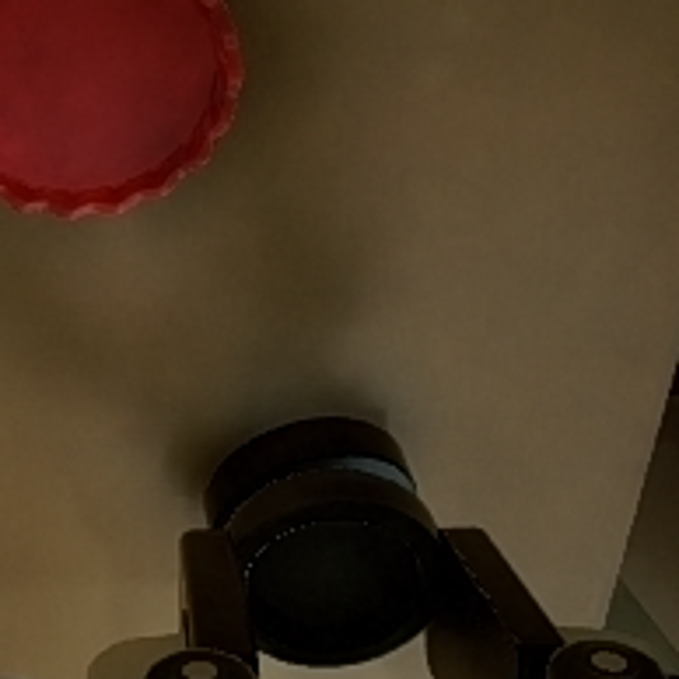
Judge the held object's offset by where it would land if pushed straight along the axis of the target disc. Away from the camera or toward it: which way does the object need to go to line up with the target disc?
away
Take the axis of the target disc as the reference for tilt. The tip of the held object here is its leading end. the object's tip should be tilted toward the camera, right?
yes
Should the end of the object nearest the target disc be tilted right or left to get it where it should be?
left
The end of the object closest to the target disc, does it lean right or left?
It leans right.
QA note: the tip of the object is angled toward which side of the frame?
Right
